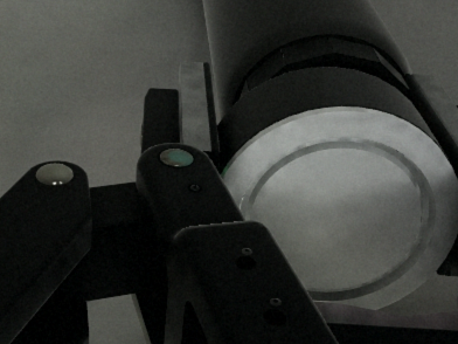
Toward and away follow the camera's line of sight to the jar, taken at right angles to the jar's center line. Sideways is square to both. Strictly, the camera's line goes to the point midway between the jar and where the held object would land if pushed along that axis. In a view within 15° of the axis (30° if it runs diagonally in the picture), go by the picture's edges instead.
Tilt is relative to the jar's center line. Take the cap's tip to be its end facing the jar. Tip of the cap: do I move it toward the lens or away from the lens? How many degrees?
Toward the lens, 3°
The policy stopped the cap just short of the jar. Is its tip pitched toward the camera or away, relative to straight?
Its tip is pitched away from the camera.
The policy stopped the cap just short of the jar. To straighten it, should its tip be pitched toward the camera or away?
Its tip should be pitched toward the camera.
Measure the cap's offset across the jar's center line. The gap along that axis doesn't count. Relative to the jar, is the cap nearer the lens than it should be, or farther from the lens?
Nearer
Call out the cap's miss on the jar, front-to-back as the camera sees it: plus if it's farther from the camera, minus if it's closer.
-2.1 mm
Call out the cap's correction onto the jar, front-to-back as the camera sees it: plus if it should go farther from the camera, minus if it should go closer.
+2.1 mm
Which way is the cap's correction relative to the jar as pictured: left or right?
Right
